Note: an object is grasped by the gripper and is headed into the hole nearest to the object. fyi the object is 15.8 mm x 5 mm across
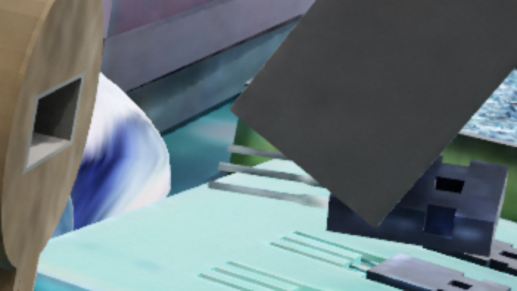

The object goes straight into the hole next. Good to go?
No. Swing the object's tail end 4 degrees down in the image, pivoting on its leading end. Turn it 16 degrees clockwise, as seen from its tail end. Then push it straight in.
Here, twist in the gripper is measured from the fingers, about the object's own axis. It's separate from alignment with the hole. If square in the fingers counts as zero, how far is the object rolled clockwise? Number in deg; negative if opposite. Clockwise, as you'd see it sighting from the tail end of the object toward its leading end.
-13
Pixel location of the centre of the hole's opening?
(55, 120)
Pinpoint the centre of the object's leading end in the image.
(218, 165)
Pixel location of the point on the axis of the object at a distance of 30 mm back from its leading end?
(448, 201)
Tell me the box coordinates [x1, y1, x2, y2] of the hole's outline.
[26, 76, 81, 167]
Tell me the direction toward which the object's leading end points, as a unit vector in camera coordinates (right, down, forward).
[-0.96, -0.16, 0.22]
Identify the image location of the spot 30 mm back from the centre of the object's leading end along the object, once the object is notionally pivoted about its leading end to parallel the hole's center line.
(444, 219)
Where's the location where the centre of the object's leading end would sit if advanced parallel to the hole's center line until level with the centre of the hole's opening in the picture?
(53, 126)
